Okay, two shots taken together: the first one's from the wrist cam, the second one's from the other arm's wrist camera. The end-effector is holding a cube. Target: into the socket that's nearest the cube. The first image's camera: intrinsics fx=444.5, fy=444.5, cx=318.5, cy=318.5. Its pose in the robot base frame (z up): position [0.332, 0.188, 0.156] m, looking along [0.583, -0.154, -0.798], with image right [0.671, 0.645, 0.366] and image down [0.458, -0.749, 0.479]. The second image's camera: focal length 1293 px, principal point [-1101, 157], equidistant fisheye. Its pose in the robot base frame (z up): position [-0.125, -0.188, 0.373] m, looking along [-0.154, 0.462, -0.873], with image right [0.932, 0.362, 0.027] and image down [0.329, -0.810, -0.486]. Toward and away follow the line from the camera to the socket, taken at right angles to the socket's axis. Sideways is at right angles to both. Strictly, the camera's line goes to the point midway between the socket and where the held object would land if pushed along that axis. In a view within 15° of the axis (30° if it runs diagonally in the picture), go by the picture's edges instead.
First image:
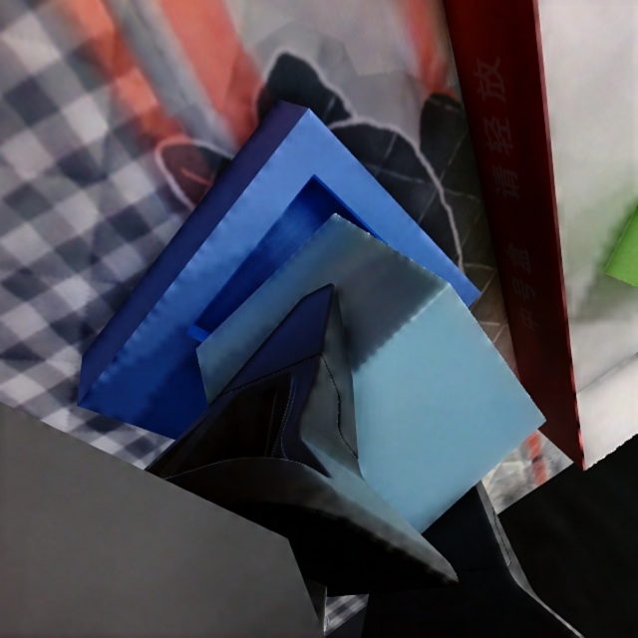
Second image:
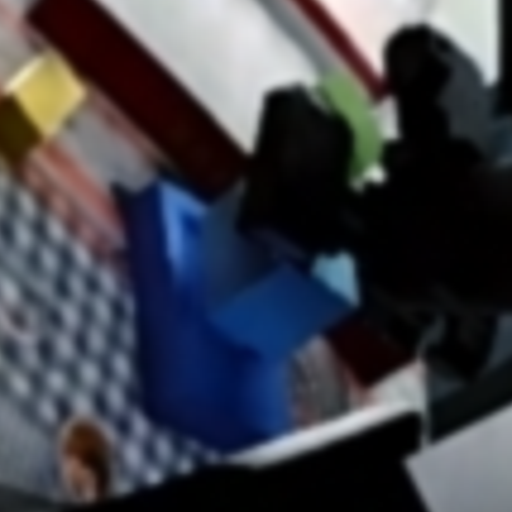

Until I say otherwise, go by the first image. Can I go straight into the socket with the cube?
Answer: Not yet. Swing the cube's tail end 4° farther from the camera, pivoting on its leading end. Roll it 7° counterclockwise, as seen from its tail end. Move the cube 4.8 mm right and 6.0 mm closer to the camera. Then guide it straight in.

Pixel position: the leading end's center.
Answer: [321, 335]

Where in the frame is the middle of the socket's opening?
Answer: [316, 305]

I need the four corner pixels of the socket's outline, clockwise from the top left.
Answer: [313, 173], [426, 281], [317, 402], [184, 333]

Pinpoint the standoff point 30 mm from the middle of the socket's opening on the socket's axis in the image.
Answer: [352, 351]

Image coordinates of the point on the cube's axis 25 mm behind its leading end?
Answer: [351, 373]

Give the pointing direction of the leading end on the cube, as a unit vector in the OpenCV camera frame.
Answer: [-0.34, -0.43, 0.84]

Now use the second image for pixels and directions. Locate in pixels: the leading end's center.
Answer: [237, 290]

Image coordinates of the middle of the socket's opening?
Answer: [220, 283]

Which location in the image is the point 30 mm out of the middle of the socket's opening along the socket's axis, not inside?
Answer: [262, 255]

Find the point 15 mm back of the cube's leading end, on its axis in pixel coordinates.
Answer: [257, 274]

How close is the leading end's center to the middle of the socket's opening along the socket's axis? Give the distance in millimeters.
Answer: 7.7 mm

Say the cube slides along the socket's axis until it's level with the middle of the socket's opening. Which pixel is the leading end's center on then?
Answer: [226, 296]

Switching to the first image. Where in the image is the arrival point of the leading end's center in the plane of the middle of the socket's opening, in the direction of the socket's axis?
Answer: [313, 324]

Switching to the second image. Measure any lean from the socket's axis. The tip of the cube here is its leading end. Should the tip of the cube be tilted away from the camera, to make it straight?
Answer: No

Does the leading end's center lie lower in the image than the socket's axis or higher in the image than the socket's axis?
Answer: Lower

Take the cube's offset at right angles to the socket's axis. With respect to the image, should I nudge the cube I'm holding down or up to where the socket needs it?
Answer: up

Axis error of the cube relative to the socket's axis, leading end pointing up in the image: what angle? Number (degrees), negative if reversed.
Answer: -3

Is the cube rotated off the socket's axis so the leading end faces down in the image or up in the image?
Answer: Down
